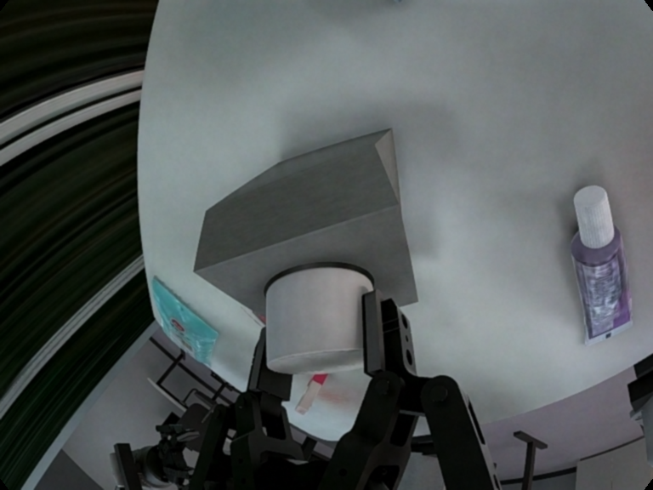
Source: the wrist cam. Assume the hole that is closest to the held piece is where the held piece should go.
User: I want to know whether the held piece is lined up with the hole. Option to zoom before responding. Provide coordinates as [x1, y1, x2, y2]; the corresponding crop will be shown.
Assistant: [210, 170, 400, 360]
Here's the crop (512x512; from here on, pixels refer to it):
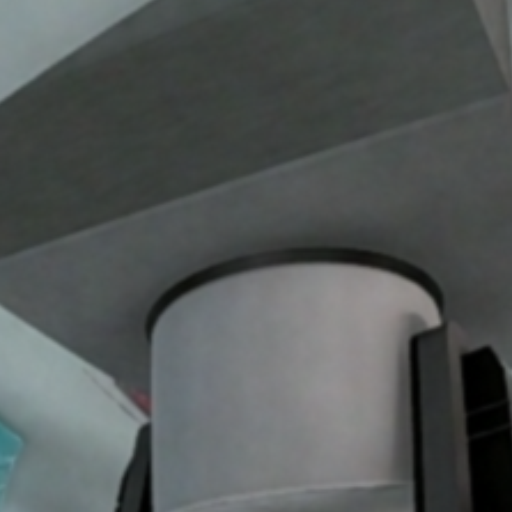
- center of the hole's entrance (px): (296, 328)
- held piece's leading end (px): (296, 333)
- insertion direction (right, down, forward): [-0.11, -0.80, 0.59]
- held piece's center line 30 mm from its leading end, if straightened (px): (312, 486)
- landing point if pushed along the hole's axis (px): (294, 317)
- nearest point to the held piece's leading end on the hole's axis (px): (297, 343)
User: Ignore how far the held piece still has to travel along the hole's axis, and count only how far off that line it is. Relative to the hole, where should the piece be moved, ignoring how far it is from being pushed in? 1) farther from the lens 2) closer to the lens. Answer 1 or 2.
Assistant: 1
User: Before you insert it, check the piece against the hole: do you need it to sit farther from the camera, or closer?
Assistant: Farther
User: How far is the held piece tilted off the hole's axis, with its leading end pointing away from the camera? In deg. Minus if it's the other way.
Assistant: -1
